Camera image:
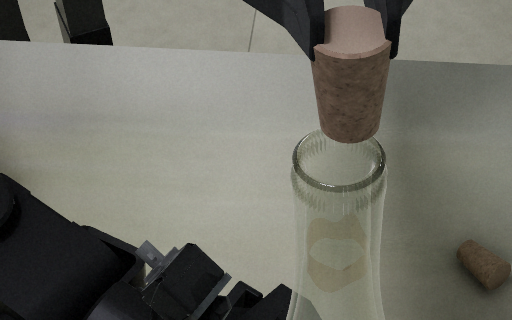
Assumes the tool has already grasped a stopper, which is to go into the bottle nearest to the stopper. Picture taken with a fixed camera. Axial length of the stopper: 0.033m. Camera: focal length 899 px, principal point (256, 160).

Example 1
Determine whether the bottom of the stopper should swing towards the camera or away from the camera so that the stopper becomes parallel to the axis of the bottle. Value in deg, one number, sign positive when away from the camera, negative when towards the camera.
1
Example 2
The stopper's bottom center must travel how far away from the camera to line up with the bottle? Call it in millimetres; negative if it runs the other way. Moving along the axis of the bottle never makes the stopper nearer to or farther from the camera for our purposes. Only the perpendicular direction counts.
1.4
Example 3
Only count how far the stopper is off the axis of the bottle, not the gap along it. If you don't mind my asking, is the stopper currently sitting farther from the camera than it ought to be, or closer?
closer
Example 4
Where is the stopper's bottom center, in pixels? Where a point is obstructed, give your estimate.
(349, 125)
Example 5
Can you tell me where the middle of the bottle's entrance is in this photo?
(338, 155)
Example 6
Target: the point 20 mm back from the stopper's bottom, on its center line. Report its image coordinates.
(350, 69)
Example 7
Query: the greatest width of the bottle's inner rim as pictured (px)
75
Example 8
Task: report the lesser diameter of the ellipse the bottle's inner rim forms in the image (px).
52
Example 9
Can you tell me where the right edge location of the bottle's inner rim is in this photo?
(376, 156)
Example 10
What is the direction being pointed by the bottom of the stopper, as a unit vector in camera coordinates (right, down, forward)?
[0.07, 0.72, 0.69]
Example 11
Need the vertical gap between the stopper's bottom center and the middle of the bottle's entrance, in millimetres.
13.6
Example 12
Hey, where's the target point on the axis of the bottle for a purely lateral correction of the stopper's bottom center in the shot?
(339, 121)
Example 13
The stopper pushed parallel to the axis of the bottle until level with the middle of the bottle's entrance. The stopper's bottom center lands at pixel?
(348, 158)
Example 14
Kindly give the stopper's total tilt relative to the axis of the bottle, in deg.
2
